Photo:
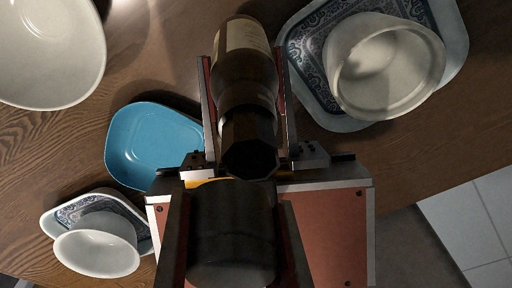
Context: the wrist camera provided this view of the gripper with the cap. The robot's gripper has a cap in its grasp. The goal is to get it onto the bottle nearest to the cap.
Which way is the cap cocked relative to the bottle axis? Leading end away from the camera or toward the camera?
toward
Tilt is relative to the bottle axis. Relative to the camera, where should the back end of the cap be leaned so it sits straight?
Toward the camera
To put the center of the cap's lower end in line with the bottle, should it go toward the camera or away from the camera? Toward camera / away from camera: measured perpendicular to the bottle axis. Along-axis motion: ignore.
toward
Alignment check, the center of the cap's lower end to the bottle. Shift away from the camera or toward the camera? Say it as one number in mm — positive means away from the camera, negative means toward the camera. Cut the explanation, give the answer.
-2.4
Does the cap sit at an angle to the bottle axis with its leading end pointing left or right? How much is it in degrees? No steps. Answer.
left, 1°
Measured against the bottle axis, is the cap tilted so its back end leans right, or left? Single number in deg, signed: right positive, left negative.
1
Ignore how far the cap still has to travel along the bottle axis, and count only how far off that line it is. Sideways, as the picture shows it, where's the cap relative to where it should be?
Too far left
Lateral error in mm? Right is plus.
-9.7 mm
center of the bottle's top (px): (250, 162)
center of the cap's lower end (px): (228, 202)
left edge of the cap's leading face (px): (188, 203)
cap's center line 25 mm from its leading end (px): (230, 272)
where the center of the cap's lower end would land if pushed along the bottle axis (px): (228, 166)
